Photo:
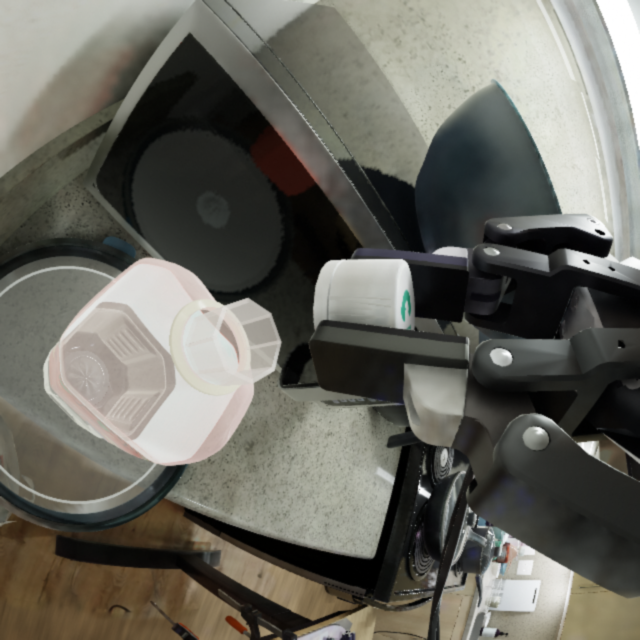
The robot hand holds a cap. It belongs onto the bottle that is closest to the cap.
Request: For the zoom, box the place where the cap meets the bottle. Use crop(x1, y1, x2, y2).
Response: crop(130, 160, 490, 520)
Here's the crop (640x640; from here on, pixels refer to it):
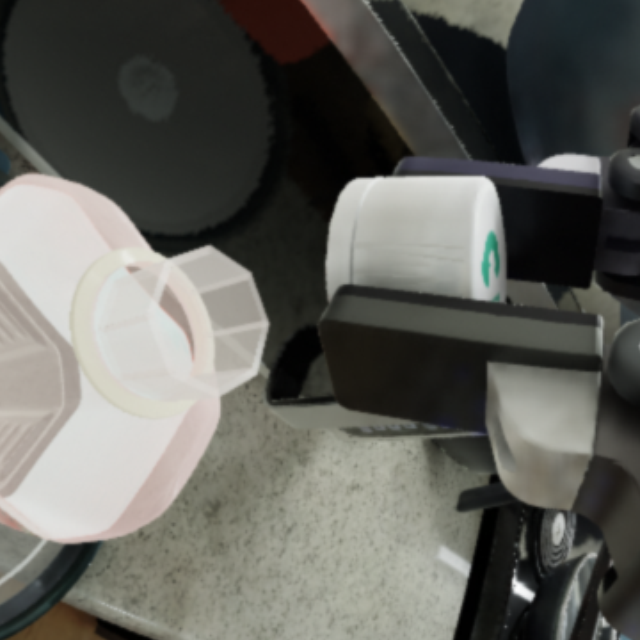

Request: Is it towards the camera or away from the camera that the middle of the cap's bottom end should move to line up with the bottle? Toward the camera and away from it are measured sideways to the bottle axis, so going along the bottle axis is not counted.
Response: towards

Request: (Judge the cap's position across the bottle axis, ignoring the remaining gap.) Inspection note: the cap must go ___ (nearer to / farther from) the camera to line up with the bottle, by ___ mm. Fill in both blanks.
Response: Nearer to, 21.0 mm

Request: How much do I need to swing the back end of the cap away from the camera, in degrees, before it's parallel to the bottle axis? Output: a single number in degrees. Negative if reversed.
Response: -11

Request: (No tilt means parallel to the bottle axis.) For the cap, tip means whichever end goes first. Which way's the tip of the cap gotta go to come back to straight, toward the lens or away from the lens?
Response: Away

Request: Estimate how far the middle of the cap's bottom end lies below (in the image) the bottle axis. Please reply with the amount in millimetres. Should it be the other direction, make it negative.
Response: -2.0

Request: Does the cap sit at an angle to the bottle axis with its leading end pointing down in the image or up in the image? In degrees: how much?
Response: 13 degrees up

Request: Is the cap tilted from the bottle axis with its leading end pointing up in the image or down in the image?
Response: up
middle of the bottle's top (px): [212, 320]
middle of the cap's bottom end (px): [362, 272]
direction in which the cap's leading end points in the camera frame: [-0.89, -0.01, 0.45]
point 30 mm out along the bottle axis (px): [357, 287]
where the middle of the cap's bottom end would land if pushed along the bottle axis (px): [294, 289]
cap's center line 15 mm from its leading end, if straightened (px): [437, 253]
